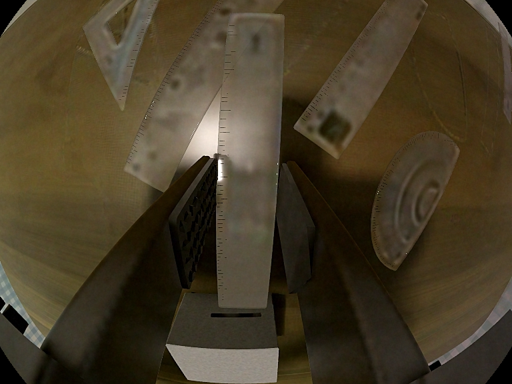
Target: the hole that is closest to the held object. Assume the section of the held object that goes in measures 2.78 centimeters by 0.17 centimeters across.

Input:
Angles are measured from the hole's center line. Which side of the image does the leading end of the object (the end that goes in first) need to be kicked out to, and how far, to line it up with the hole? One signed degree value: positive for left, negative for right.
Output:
-6°
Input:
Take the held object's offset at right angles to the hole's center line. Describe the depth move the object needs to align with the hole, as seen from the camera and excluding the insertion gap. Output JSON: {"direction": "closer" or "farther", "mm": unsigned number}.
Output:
{"direction": "closer", "mm": 2.6}
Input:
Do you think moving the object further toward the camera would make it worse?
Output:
No
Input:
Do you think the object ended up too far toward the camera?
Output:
No
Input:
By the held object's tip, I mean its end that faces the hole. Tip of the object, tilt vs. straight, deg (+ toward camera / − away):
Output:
3°
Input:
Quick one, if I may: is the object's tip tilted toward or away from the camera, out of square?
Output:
Toward
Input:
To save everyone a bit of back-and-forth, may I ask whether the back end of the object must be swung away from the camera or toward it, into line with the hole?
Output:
Toward
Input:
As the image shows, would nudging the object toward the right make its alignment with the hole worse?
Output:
Yes
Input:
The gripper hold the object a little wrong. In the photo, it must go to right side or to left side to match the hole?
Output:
Left side
